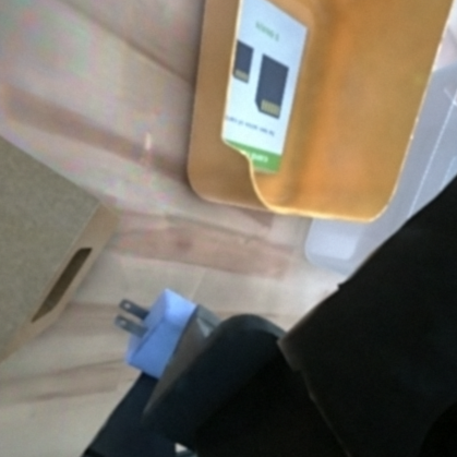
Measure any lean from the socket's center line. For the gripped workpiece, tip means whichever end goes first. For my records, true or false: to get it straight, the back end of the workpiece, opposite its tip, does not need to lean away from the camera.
True

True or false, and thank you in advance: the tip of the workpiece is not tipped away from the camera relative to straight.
True

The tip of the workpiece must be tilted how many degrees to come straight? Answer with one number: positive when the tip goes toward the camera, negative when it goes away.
-8°

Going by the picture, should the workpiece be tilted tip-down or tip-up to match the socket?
tip-up

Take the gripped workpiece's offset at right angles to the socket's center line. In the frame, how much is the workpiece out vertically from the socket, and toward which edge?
1.8 mm, toward the top edge

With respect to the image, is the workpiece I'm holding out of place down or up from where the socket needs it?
up

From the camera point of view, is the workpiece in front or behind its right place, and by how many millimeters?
In front, 3.4 mm

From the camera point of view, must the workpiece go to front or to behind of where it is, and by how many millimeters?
To behind, 3.4 mm
